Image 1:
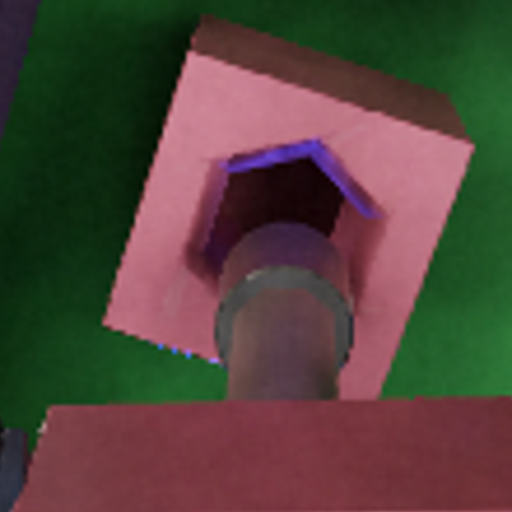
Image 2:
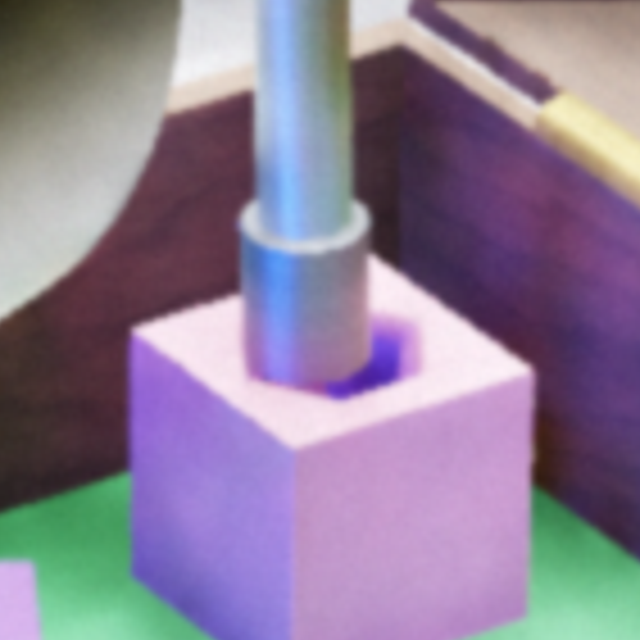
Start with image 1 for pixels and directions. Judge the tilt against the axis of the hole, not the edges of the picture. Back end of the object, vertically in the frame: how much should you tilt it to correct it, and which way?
1.5°, up

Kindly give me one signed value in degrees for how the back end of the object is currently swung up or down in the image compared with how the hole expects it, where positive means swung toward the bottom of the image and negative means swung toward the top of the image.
+1.5°

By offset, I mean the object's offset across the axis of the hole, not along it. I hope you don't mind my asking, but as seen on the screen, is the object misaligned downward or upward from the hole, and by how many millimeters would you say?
Downward, 3.8 mm

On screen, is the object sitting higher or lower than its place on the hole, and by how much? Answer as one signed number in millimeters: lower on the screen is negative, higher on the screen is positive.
-3.8 mm

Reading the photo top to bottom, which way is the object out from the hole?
Toward the bottom
